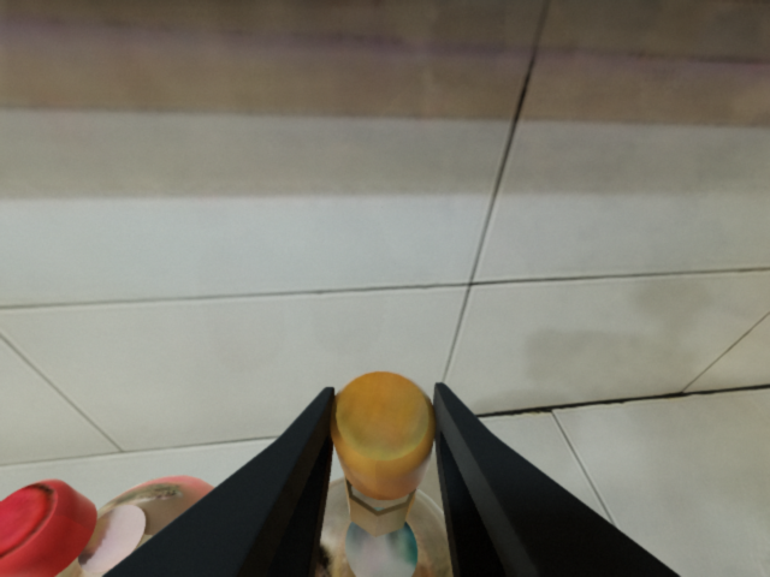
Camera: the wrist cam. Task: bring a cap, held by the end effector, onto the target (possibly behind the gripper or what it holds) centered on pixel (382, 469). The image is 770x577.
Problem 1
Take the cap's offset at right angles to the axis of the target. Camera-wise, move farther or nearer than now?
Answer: Nearer
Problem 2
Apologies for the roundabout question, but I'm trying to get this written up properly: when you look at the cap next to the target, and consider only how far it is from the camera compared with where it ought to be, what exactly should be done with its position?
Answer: Move it closer to the camera
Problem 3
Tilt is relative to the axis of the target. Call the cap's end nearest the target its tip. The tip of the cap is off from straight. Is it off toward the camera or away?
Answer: away
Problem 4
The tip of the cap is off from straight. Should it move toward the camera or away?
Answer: toward
